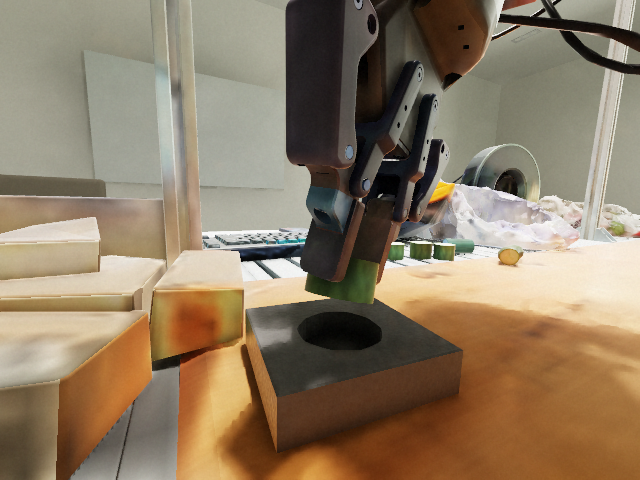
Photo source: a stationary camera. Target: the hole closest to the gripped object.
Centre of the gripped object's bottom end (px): (338, 295)
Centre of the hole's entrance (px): (339, 328)
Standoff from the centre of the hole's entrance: 11.8 mm
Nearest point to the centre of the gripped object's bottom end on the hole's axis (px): (340, 305)
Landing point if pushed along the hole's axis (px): (338, 317)

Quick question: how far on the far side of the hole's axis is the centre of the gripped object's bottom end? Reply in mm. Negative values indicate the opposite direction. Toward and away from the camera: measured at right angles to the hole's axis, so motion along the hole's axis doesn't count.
12.5

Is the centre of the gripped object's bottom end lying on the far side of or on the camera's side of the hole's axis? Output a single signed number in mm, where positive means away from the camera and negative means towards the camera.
12.5

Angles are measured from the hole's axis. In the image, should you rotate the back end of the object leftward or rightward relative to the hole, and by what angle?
Leftward, 8°

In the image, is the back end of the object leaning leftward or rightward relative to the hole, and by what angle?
Rightward, 8°

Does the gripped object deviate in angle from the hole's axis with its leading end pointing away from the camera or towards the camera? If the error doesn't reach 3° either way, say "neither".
Towards

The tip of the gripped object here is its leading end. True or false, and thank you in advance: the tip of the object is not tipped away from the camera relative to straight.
True

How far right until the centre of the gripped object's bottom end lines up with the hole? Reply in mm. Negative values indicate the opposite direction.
1.1

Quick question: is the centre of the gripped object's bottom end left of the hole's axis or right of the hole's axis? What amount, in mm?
Left, 1.1 mm
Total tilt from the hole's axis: 16°
